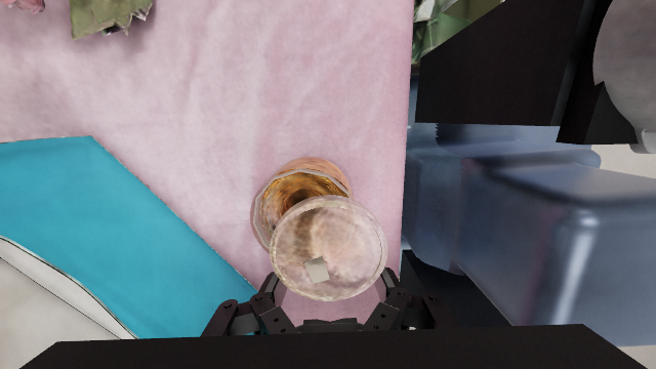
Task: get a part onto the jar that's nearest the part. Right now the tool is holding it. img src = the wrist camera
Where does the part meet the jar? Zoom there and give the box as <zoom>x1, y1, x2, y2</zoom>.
<zoom>210, 139, 440, 369</zoom>
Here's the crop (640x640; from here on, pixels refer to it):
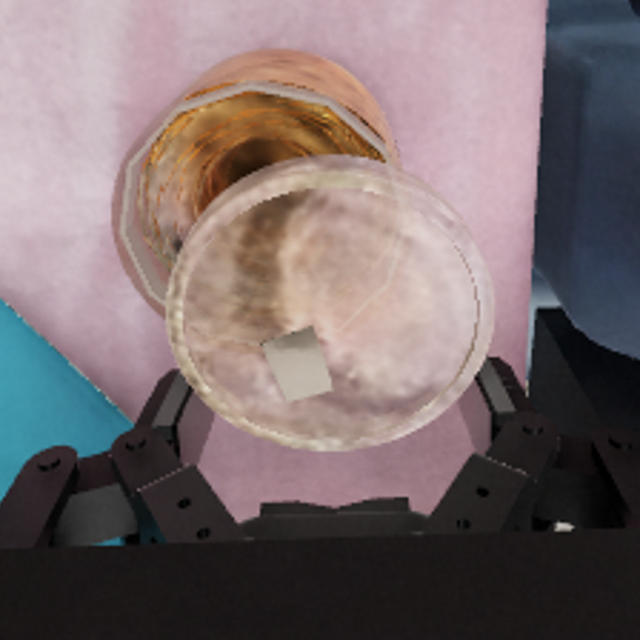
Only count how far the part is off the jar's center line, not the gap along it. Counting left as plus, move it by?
21.0 mm
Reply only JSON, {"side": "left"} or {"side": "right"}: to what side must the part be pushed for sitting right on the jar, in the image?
{"side": "left"}
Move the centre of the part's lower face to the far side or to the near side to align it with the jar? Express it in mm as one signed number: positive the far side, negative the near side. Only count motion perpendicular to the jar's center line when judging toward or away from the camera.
-19.2
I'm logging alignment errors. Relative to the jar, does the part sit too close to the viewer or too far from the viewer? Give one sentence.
It sits too far from the viewer.
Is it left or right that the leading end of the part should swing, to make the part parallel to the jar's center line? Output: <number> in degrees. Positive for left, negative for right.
-1
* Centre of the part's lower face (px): (330, 299)
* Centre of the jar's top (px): (263, 226)
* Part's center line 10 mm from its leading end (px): (330, 321)
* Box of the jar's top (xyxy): [121, 87, 406, 346]
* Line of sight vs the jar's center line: 27°
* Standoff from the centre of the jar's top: 3.3 mm
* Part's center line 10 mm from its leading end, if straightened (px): (330, 321)
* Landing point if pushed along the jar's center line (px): (330, 293)
